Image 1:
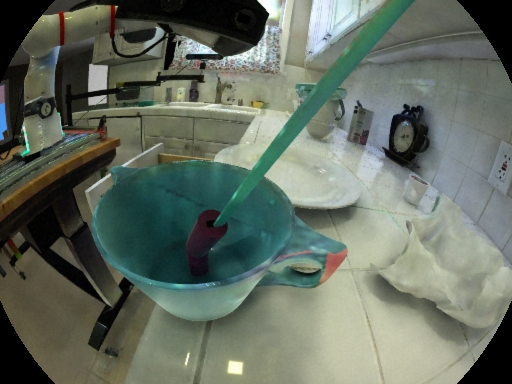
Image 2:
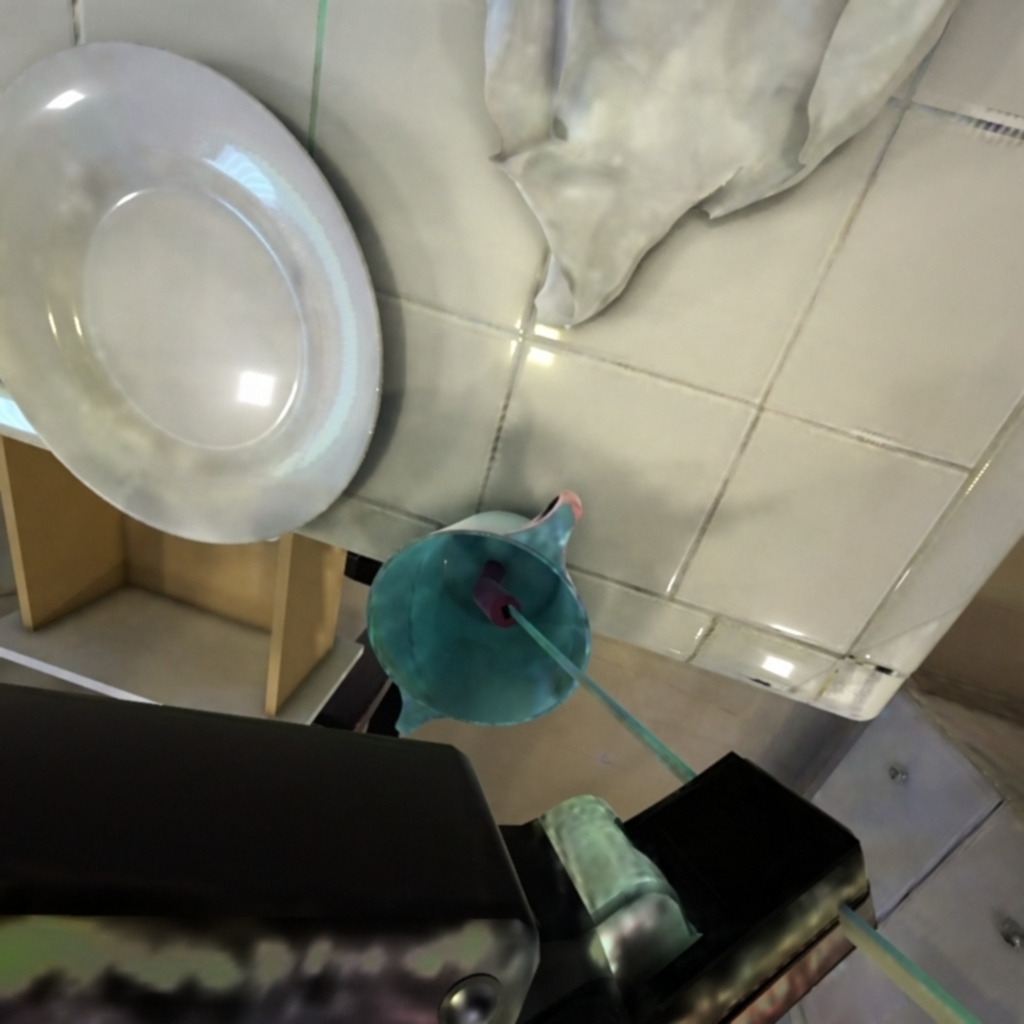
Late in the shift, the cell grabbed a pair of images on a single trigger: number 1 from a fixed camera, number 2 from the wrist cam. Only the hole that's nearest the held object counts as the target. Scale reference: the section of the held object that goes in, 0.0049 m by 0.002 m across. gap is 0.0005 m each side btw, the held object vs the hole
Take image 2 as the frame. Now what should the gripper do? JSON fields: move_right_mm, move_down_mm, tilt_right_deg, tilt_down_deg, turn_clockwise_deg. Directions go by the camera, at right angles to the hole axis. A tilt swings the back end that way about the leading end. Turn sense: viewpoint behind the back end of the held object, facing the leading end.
{"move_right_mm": -1.3, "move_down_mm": 1.7, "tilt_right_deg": -1, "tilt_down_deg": 0, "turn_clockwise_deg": 3}
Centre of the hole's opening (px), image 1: (213, 223)
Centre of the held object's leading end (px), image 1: (218, 225)
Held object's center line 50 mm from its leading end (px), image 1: (286, 142)
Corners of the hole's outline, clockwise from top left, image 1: (206, 221), (218, 219), (220, 225), (207, 227)
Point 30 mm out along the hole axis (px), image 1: (240, 186)
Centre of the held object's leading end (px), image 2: (510, 609)
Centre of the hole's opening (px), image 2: (506, 612)
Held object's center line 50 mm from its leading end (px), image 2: (559, 654)
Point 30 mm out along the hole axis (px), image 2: (530, 636)
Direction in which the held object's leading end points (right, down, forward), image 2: [-0.31, -0.07, 0.95]
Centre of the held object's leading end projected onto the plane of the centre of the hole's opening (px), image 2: (509, 608)
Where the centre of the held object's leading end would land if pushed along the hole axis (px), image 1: (216, 227)
